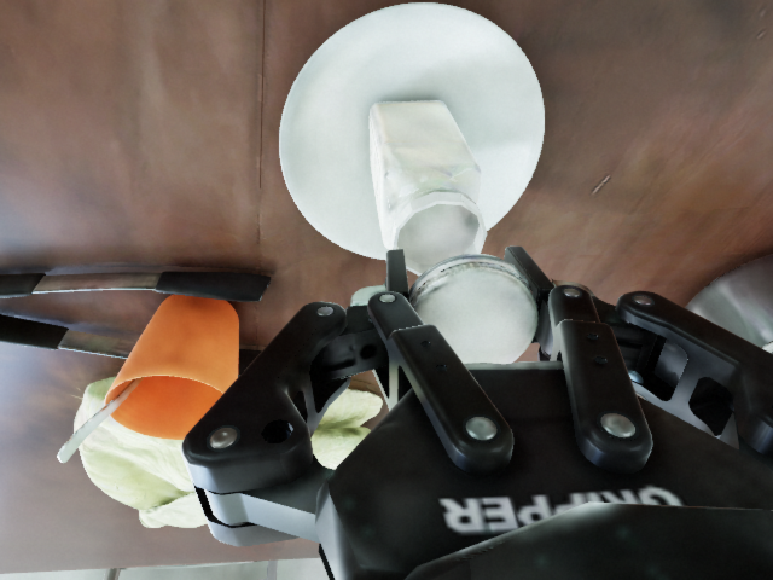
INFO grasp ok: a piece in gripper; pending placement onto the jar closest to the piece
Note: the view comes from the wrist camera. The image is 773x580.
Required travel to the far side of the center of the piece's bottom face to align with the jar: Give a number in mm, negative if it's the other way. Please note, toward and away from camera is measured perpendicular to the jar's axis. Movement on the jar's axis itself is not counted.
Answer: -3.0

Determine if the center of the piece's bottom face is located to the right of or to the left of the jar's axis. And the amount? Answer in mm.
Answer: Right, 1.7 mm

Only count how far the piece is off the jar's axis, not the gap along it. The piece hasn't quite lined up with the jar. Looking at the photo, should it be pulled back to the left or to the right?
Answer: It should be pulled back to the left.

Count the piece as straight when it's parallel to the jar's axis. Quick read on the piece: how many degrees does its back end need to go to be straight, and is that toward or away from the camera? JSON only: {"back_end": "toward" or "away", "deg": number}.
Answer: {"back_end": "away", "deg": 16}

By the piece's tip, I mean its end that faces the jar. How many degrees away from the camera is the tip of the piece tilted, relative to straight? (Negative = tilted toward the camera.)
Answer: 16°

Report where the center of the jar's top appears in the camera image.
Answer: [439, 241]

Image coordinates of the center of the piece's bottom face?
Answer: [467, 311]

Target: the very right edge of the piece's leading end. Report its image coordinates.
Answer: [531, 292]

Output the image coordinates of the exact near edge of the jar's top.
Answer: [427, 203]

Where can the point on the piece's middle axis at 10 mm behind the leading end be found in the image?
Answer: [472, 328]

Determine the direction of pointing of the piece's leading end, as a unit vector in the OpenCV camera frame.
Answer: [-0.01, -0.48, 0.88]

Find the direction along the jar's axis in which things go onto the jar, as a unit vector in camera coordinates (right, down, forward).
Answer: [-0.10, -0.69, 0.72]

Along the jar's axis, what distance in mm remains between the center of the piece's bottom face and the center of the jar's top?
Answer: 37.4 mm

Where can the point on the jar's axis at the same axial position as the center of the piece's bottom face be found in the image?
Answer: [461, 307]

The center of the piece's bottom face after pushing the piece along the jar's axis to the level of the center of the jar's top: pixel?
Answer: [445, 245]

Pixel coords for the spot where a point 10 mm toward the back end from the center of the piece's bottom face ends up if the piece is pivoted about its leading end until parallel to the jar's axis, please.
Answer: [474, 333]
